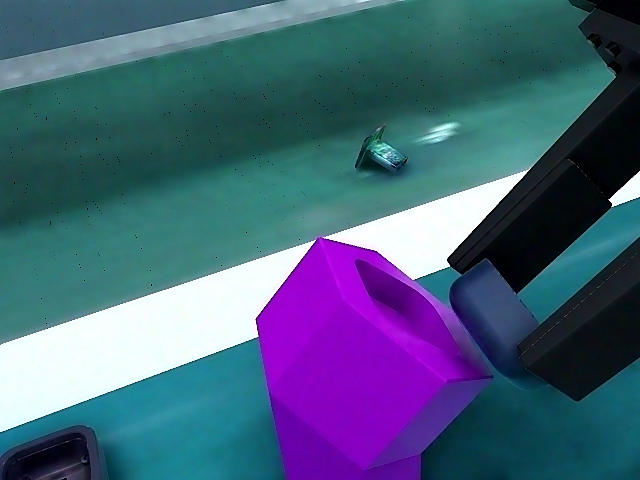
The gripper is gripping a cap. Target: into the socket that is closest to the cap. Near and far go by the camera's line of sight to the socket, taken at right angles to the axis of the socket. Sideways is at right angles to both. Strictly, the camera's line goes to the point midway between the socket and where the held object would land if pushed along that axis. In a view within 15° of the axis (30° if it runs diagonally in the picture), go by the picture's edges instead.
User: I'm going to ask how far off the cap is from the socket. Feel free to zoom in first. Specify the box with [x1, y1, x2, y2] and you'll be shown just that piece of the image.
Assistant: [290, 130, 640, 480]
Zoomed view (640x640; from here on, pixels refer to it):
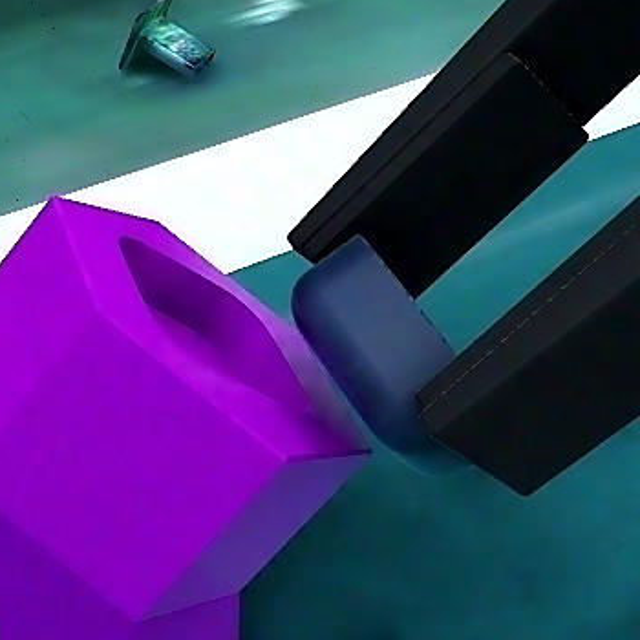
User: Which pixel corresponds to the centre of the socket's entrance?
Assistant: [212, 320]
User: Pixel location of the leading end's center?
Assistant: [349, 395]
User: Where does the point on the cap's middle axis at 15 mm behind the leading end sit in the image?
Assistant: [435, 335]
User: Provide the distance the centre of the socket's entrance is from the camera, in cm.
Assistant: 17.7 cm
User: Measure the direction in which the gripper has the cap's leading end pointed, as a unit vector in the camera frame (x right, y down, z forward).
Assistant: [-0.78, 0.60, 0.16]
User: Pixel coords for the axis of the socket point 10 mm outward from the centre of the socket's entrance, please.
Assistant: [254, 272]
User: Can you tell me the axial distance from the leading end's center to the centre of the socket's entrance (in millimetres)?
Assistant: 5.7 mm
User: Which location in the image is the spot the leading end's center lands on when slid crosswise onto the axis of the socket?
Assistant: [236, 293]
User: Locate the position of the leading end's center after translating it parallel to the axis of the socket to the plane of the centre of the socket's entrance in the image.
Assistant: [324, 422]
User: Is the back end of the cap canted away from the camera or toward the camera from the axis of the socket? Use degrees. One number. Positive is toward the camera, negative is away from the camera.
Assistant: -11
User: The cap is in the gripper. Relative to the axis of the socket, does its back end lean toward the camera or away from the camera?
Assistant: Away
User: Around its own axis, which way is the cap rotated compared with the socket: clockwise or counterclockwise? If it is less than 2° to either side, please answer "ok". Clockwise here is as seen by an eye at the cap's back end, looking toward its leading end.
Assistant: Counterclockwise
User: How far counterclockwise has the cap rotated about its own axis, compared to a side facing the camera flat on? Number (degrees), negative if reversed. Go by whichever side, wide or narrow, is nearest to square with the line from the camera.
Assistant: -17
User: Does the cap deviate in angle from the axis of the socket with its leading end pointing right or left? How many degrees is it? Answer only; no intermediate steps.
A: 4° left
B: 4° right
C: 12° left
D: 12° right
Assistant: C
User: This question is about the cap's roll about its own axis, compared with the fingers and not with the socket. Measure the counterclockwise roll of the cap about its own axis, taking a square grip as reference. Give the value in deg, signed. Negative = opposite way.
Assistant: 21
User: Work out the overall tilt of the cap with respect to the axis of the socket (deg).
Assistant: 16°
